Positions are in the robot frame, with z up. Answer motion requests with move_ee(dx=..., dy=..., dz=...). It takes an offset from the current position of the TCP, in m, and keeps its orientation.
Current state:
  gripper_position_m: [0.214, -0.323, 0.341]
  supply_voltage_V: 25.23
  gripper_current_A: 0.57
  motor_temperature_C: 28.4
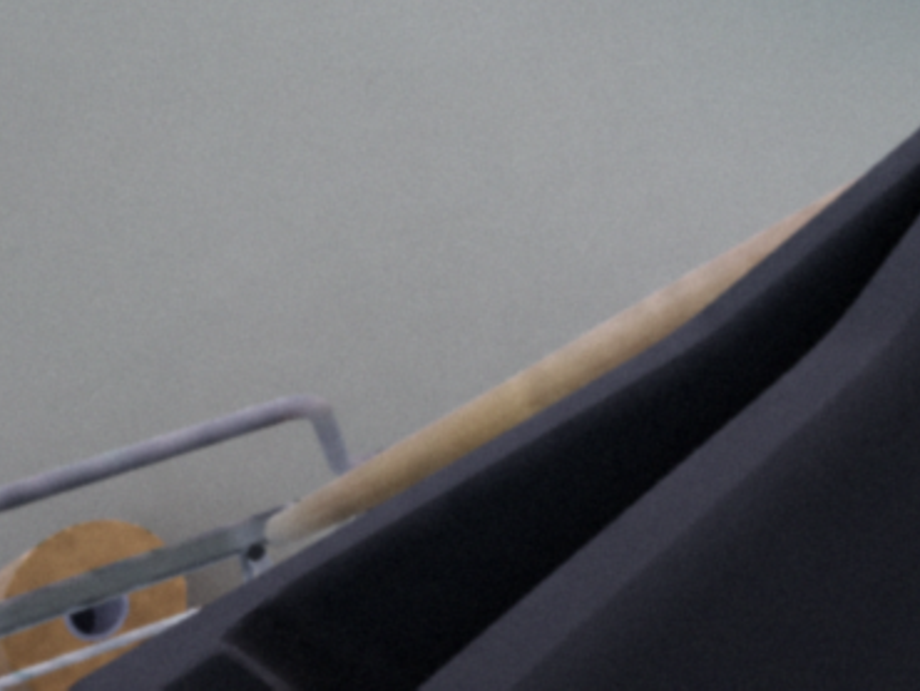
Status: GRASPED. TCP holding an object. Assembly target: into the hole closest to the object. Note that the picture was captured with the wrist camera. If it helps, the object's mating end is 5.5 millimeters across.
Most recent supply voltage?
25.23 V
